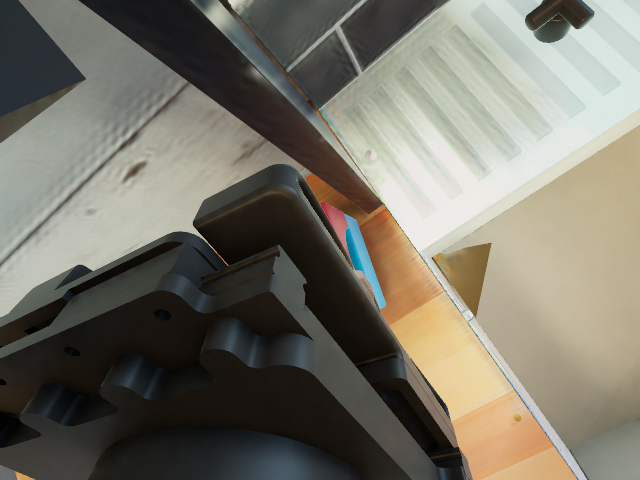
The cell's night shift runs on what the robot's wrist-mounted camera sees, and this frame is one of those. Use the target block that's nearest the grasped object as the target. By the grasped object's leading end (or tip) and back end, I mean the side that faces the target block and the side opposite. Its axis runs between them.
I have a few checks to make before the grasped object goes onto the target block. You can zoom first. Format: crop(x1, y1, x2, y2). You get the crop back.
crop(210, 200, 400, 390)
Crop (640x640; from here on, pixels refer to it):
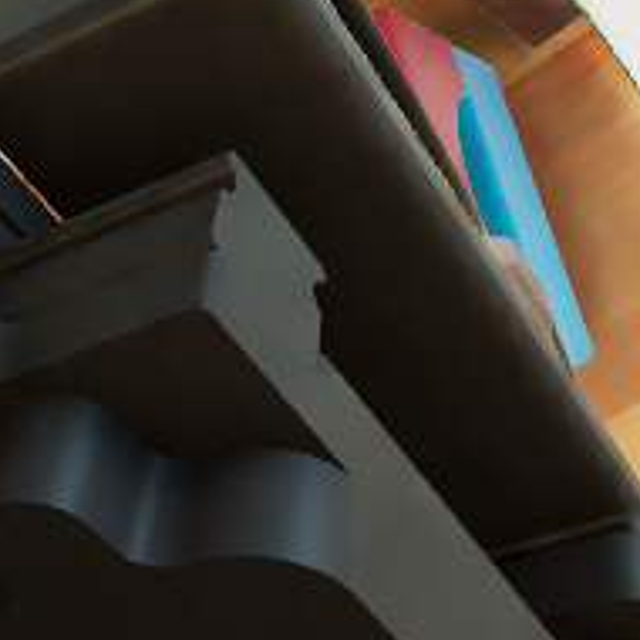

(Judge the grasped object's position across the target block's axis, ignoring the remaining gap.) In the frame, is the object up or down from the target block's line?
It's down from the line in the frame.

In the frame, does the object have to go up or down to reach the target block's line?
It has to go up in the frame.

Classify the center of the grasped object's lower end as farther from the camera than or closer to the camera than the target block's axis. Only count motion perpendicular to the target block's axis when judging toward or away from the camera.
Closer

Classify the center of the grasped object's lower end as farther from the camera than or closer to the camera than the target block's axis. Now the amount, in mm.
2.2 mm closer

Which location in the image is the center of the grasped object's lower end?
(427, 246)

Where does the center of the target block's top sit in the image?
(419, 232)

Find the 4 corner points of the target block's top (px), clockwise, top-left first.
(290, 104), (446, 38), (563, 373), (392, 428)

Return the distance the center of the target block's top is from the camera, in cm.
19.9 cm

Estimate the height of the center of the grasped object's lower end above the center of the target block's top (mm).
2.2

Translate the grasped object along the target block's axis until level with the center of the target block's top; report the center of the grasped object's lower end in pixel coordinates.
(431, 246)

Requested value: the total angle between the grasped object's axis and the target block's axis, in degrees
1
